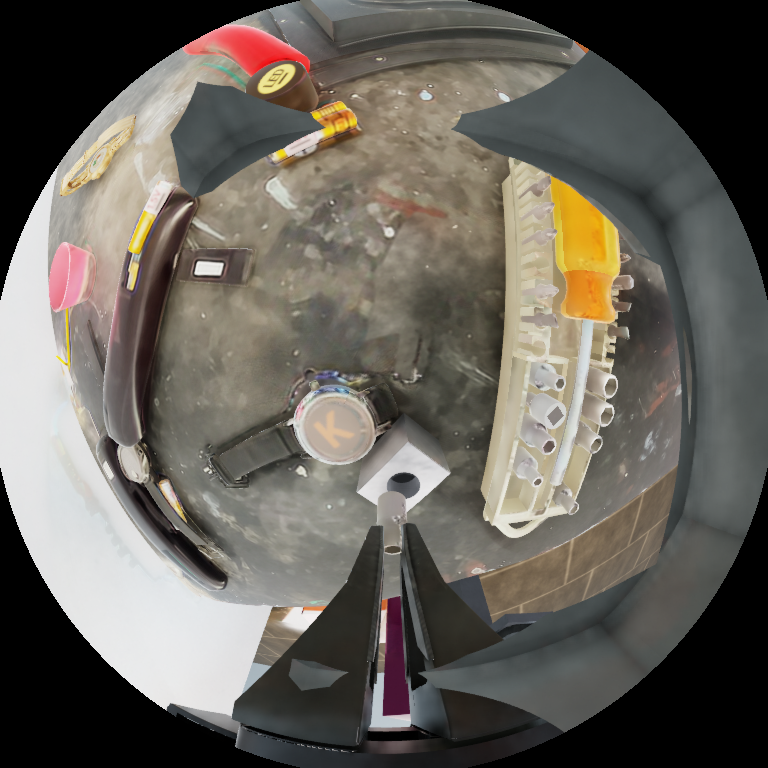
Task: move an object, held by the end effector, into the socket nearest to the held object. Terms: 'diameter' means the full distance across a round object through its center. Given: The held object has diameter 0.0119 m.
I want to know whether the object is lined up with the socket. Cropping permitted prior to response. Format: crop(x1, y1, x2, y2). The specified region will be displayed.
crop(320, 430, 450, 560)
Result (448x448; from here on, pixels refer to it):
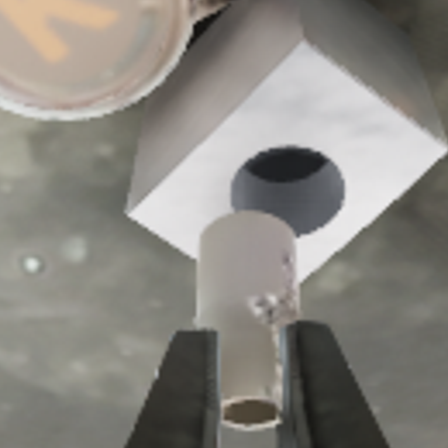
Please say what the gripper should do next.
Swing the object's rear end 12 degrees closer to the camera, pivoting on its leading end. Move the object 5.3 mm right and 3.0 mm closer to the camera. Then slide it straight in.
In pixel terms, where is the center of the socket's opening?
(287, 193)
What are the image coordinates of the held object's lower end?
(247, 239)
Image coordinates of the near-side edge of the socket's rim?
(286, 145)
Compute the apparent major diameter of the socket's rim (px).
117
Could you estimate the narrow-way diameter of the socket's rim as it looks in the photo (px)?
92
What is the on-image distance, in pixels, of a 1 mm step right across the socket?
7.9
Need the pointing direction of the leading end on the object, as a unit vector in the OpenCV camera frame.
[0.01, -0.44, 0.90]
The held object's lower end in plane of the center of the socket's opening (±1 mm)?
no
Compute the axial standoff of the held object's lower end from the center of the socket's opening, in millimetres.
5.4
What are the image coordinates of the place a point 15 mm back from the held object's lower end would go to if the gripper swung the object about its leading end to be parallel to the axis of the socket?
(247, 321)
